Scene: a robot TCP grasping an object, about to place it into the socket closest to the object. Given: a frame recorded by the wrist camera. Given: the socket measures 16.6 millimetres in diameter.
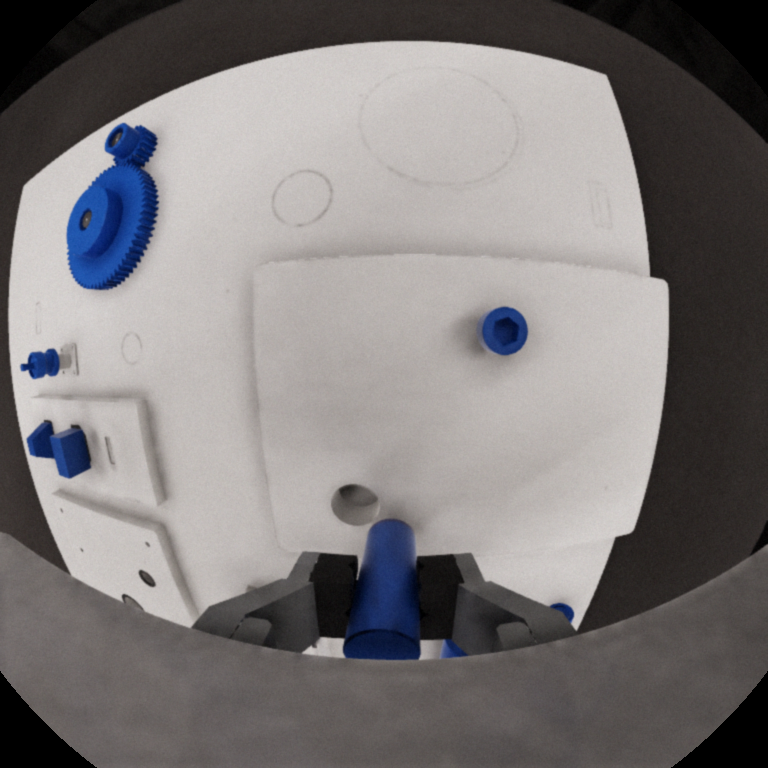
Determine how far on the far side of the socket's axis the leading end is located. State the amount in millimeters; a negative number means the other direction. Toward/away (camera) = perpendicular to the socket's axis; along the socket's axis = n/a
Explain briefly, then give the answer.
Leading end at (391, 538), socket at (355, 505)
Gap along the axis ≈ 7.6 mm
Pushed straight in, it lands at (392, 526)
Its miss has a component of 14.2 px farther from the camera
Scale that way ≈ 2.36 px/mm
Offset = 14.2 / 2.36 = 6.0 mm
Answer: 6.0
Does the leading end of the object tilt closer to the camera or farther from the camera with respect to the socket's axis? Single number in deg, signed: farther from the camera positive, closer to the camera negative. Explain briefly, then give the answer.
If it were straight, the object would be seen about 36° from end-on
It's seen about 31° from end-on
Its rear end leans 36 - 31 = 5° closer to the camera, so its leading end points farther from the camera
Answer: 5
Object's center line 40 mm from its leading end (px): (384, 622)
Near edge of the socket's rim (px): (357, 484)
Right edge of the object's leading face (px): (415, 541)
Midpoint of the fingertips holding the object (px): (387, 574)
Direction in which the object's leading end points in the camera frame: [0.06, -0.07, 1.00]
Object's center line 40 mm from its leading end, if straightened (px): (384, 632)
